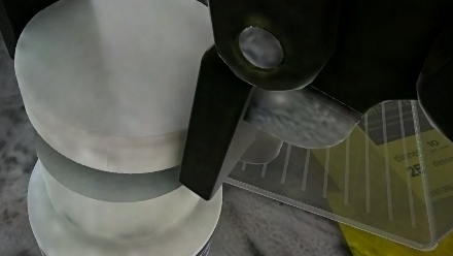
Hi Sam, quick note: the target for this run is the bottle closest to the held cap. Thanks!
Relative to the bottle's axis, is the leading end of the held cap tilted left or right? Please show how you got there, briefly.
Leading end at (131, 81)
10 mm back along its center line: (133, 48)
If it were straight, that would be at (132, 46)
The difference has a component of 1.6 px right
At about 4.83 px/mm, that's 1.6 / 4.83 = 0.3 mm
Its top leans asin(0.3 / 10) = 2° that way, so its leading end points left
=> Left

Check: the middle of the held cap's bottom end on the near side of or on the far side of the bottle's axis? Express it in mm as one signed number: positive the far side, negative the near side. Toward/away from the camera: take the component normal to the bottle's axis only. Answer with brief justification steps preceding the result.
Leading end at (131, 81), bottle at (126, 120)
Gap along the axis ≈ 7.1 mm
Pushed straight on, it lands at (131, 103)
Its miss has a component of 17.6 px to the far side
Scale that way ≈ 3.19 px/mm
Offset = 17.6 / 3.19 = 5.5 mm
=> 5.5

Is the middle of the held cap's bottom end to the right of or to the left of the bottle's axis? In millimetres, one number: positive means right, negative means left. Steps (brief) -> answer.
Leading end at (131, 81), bottle at (126, 120)
Gap along the axis ≈ 7.1 mm
Pushed straight on, it lands at (131, 103)
Its miss has a component of 5.2 px right
Scale that way ≈ 4.3 px/mm
Offset = 5.2 / 4.3 = 1.2 mm
=> 1.2

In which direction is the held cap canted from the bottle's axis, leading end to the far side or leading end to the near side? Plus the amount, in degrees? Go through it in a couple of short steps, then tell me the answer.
If it were straight, the held cap would be seen about 47° from end-on
It's seen about 42° from end-on
Its top leans 47 - 42 = 5° to the near side, so its leading end points to the far side
=> 5° to the far side
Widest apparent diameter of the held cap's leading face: 210 px
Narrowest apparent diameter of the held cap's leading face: 157 px
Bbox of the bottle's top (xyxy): [33, 62, 213, 203]
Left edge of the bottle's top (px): (34, 121)
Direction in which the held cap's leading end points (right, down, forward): [-0.10, 0.67, 0.74]
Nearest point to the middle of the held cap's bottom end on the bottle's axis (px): (126, 98)
